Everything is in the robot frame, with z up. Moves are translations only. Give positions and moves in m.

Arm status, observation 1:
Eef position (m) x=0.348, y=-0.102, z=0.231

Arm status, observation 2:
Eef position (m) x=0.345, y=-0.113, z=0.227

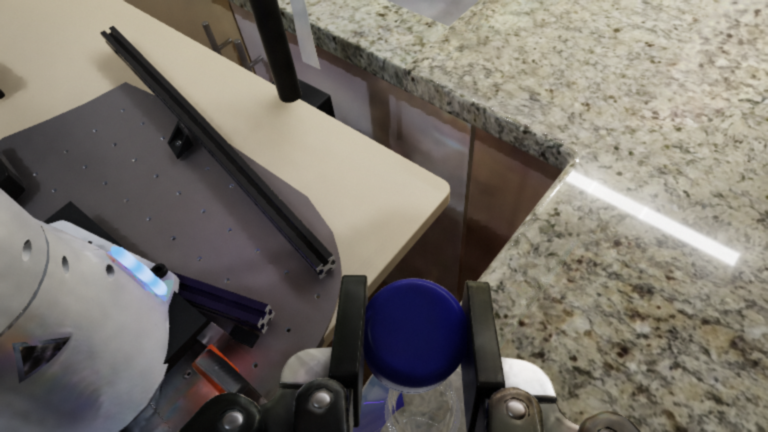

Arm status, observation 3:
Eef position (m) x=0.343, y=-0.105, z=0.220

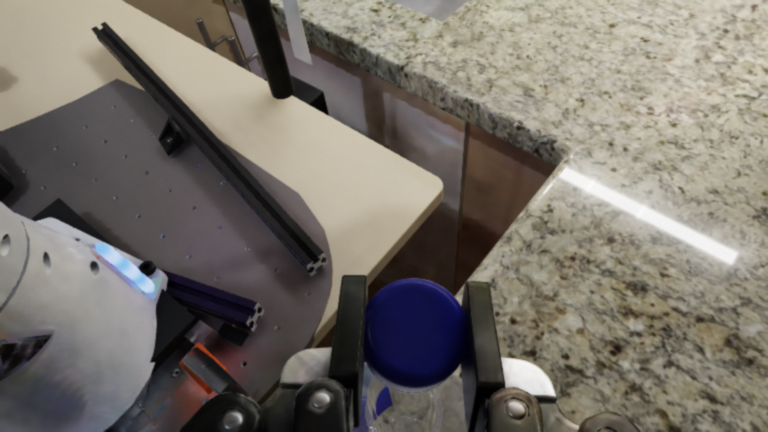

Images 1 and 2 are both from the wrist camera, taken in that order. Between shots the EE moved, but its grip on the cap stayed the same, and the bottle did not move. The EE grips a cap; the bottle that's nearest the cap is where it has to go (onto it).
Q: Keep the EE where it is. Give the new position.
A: x=0.343, y=-0.105, z=0.220
